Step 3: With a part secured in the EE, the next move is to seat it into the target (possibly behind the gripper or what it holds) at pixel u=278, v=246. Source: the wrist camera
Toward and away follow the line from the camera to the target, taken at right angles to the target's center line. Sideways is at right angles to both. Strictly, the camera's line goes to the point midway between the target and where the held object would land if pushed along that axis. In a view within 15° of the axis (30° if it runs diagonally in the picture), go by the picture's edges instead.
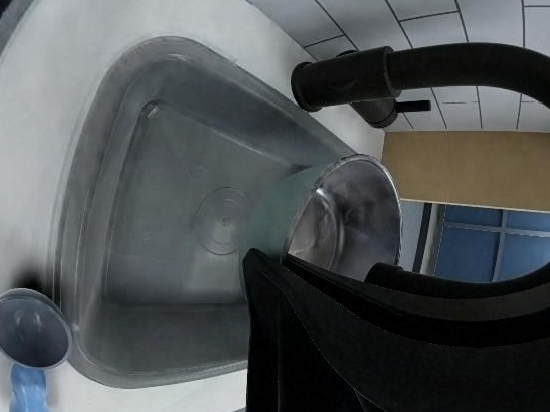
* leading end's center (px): [296, 249]
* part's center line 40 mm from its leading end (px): [348, 263]
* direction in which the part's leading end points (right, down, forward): [-0.70, -0.04, 0.71]
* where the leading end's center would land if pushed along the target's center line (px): [290, 247]
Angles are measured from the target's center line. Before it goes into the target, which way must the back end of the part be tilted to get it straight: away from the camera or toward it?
The back end must be tilted 4° away from the camera.
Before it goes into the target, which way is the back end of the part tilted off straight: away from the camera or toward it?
The back end is tilted 4° toward the camera.
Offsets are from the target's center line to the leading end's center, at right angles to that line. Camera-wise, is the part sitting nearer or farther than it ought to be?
farther
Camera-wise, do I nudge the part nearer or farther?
nearer
